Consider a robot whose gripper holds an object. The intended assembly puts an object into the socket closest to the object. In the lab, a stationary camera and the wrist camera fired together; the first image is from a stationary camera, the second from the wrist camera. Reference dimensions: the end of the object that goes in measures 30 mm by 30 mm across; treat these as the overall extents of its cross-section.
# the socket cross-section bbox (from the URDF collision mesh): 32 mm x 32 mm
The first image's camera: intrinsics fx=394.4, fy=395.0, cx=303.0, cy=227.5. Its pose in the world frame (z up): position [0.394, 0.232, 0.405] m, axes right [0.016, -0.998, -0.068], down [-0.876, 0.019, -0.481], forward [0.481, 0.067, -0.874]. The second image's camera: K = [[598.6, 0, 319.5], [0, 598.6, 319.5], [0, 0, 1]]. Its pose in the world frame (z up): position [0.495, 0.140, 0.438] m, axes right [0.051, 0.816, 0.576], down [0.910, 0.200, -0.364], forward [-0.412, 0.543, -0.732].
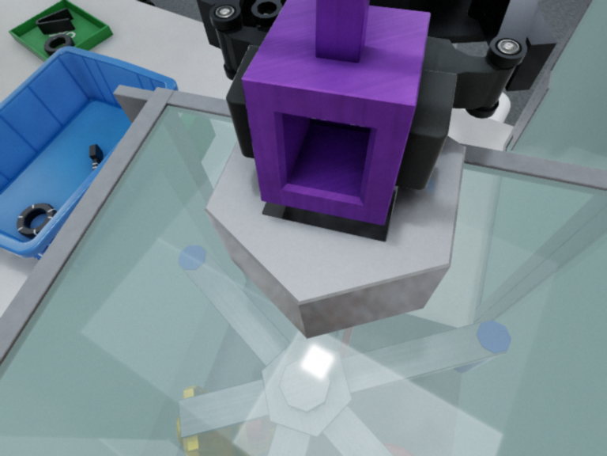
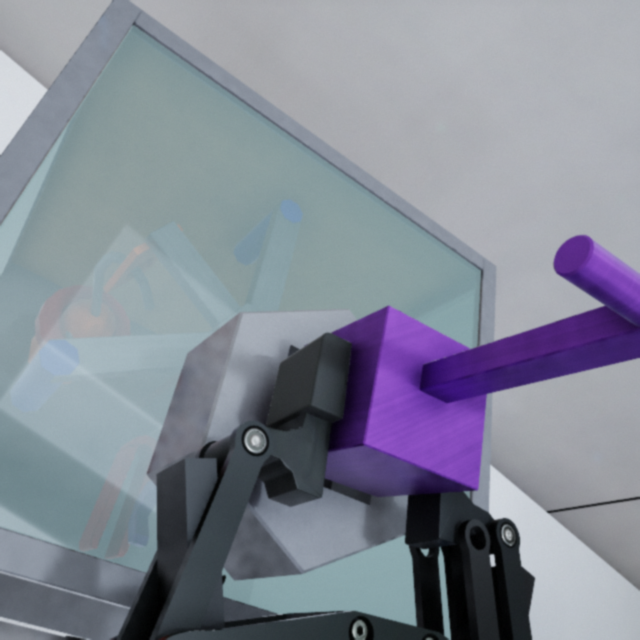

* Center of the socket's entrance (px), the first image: (337, 176)
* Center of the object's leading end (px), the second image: (340, 420)
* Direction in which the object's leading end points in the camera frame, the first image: [0.01, 0.57, 0.82]
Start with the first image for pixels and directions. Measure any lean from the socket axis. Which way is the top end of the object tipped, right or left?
It's tipped right.
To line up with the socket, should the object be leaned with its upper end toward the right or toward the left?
Its upper end should be leaned toward the left.
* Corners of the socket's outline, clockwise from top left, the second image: (290, 344), (384, 392), (370, 505), (263, 462)
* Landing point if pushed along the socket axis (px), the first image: (334, 176)
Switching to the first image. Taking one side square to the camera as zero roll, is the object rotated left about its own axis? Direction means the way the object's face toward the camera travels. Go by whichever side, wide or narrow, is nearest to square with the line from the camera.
Yes
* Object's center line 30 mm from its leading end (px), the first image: (342, 61)
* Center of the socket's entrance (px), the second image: (329, 423)
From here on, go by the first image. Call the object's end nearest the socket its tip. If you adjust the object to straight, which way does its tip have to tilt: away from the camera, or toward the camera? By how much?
Away from the camera, 6 degrees
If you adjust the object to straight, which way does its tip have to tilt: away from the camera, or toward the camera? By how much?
Away from the camera, 6 degrees
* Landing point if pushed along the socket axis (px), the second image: (332, 424)
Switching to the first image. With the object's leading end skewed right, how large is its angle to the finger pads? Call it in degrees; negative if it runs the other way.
0
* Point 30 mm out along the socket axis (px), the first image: (338, 86)
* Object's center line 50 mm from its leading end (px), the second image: (493, 382)
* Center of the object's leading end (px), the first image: (334, 168)
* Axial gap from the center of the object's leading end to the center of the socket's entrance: 0.4 cm
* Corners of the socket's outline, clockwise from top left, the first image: (297, 122), (408, 141), (386, 242), (261, 214)
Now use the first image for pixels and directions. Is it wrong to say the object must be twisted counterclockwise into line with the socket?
Yes
